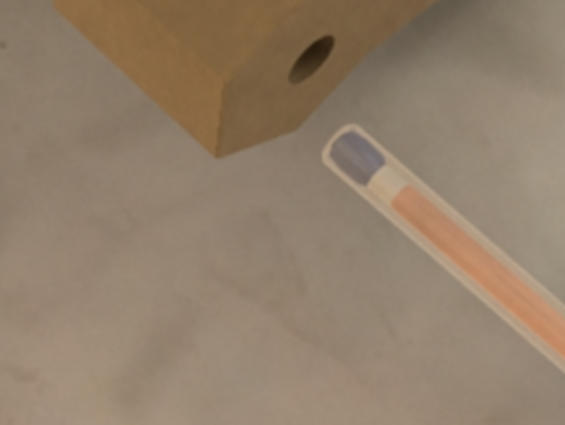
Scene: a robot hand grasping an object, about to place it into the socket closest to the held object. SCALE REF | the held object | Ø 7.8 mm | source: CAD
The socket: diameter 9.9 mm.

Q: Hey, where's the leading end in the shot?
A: [336, 140]
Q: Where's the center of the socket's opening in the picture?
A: [311, 59]
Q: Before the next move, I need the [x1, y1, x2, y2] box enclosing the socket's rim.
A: [288, 35, 334, 84]
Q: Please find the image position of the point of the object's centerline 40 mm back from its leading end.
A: [531, 309]
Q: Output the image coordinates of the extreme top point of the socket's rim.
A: [333, 36]
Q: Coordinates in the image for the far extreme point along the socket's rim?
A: [319, 67]
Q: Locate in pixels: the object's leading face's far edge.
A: [341, 144]
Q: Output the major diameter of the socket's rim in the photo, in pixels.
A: 64 px
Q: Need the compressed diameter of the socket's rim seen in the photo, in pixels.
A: 22 px
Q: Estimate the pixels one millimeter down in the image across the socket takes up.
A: 6.5
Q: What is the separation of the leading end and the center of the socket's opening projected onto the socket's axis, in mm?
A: 11.1 mm
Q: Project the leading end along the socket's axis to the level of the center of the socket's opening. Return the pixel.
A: [285, 93]
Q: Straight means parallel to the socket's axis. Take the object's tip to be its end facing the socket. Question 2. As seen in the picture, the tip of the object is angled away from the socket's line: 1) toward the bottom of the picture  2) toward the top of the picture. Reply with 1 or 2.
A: 1
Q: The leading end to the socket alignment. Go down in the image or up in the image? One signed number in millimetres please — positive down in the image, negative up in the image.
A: -6.6
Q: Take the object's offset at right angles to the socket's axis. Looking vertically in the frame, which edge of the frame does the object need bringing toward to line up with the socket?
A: The top edge
